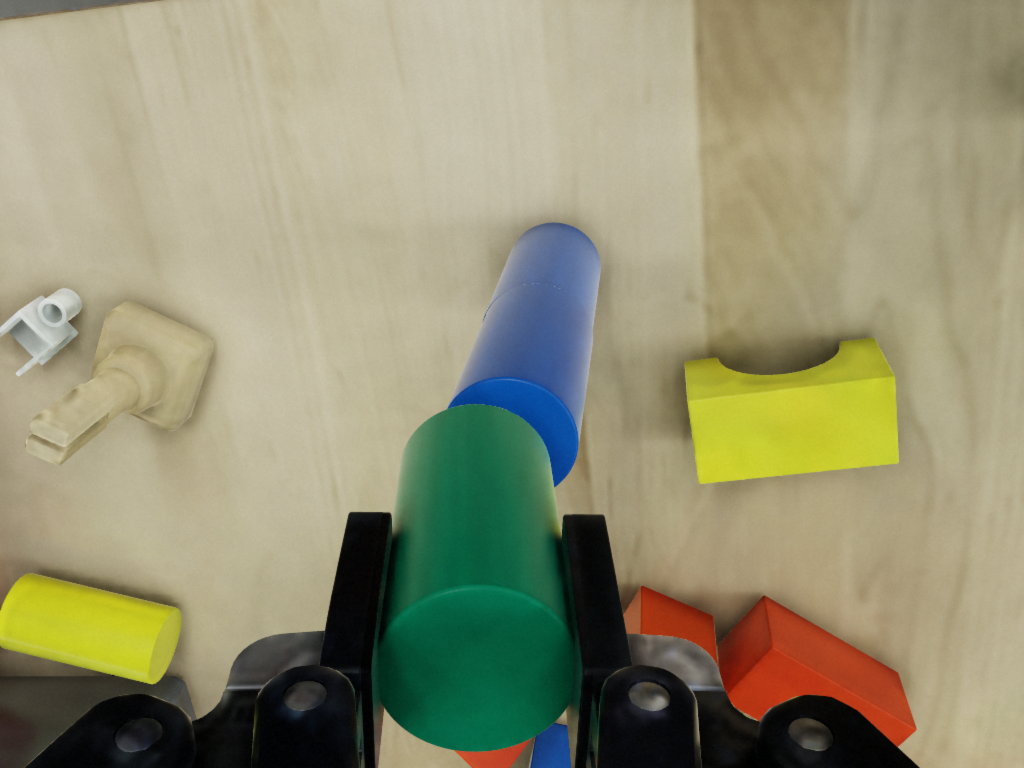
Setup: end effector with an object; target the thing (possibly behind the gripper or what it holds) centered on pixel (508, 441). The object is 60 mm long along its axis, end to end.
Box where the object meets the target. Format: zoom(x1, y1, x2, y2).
zoom(260, 270, 740, 750)
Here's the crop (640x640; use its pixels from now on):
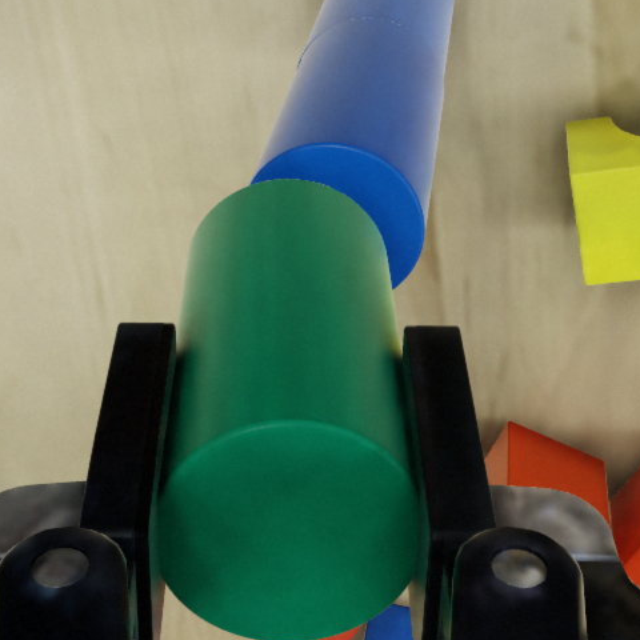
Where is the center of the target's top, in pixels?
(331, 228)
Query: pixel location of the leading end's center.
(287, 268)
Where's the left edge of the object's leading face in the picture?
(189, 247)
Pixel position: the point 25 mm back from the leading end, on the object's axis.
(288, 361)
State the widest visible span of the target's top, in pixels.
186
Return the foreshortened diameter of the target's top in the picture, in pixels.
161
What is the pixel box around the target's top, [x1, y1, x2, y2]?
[241, 145, 423, 308]
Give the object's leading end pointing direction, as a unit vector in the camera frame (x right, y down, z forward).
[-0.04, -0.40, 0.92]
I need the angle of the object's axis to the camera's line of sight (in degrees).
29
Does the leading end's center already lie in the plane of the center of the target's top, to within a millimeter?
no
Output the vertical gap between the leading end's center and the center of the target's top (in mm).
17
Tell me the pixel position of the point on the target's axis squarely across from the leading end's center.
(317, 282)
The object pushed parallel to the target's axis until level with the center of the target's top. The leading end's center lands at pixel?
(304, 214)
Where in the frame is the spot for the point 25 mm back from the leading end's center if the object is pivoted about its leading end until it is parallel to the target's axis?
(257, 364)
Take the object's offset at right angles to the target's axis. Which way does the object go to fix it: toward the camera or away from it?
Away from the camera, 1 mm.
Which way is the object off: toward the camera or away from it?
Toward the camera, 1 mm.
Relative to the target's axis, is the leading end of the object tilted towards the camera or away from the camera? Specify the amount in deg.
4 deg away
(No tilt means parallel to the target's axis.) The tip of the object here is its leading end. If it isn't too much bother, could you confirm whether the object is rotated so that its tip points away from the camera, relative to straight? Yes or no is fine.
Yes
